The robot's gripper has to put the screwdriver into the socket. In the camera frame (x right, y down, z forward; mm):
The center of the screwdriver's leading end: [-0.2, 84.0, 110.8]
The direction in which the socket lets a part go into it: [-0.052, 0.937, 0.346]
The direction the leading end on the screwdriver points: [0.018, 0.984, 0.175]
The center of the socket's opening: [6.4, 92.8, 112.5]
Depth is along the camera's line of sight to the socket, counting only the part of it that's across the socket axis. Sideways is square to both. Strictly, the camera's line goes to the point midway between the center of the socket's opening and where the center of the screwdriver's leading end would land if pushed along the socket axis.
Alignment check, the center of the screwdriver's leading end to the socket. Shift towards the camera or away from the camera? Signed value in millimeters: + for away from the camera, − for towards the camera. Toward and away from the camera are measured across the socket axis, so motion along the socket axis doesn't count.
-0.6

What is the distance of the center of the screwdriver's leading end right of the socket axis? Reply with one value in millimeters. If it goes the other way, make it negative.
-7.1

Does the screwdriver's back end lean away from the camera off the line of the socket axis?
yes

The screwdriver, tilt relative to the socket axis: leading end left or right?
right
